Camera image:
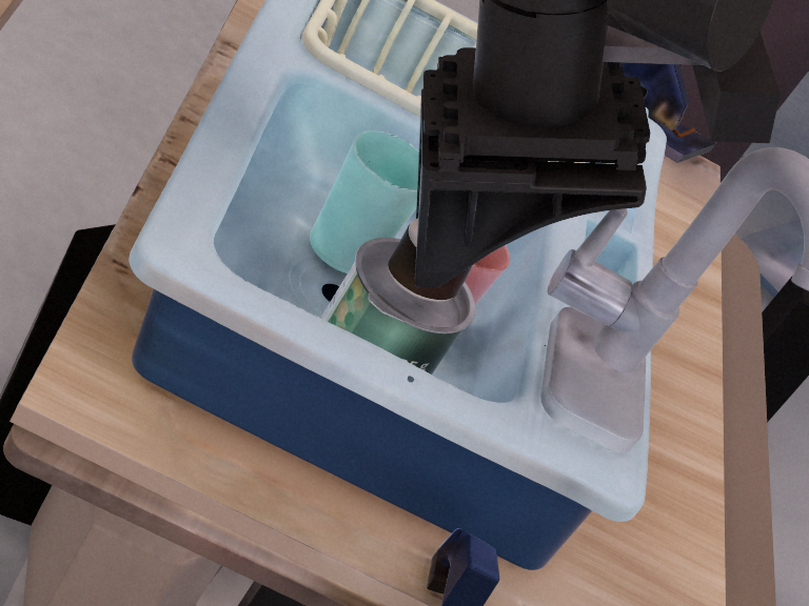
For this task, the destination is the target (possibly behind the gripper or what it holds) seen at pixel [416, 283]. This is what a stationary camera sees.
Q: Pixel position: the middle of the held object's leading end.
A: [420, 283]
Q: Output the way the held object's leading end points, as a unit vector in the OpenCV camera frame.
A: [-0.41, 0.71, 0.57]
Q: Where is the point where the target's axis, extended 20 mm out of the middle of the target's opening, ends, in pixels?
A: [434, 254]
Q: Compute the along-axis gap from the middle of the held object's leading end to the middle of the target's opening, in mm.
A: 0.9 mm
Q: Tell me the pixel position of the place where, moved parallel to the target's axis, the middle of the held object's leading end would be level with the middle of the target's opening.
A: [419, 285]
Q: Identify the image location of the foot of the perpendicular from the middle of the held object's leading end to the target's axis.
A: [417, 282]
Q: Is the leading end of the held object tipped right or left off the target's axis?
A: Right
